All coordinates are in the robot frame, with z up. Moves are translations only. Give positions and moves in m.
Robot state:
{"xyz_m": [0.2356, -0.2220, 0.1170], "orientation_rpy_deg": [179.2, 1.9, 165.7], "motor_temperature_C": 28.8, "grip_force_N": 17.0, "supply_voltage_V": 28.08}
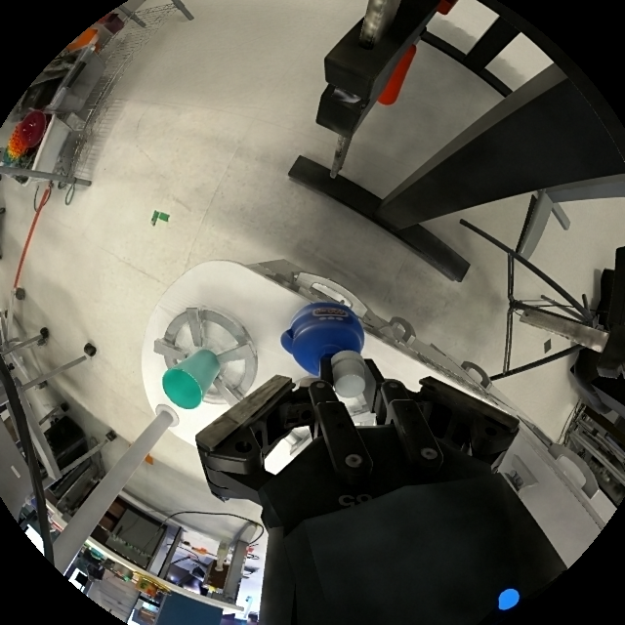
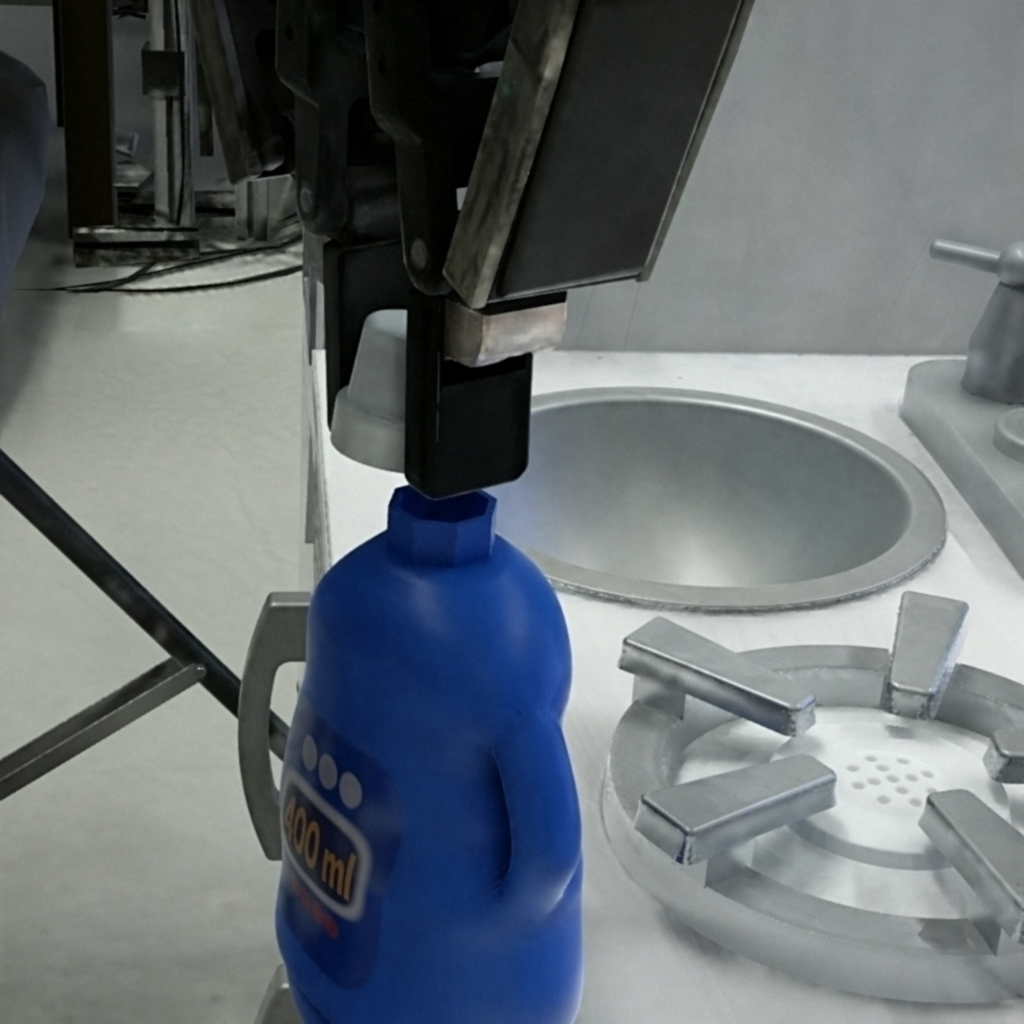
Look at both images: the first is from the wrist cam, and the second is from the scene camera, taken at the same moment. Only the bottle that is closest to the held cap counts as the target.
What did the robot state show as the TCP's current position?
[0.2356, -0.2220, 0.1170]

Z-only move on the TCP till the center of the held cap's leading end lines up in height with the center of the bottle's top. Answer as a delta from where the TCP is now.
[0.0000, 0.0000, -0.0063]
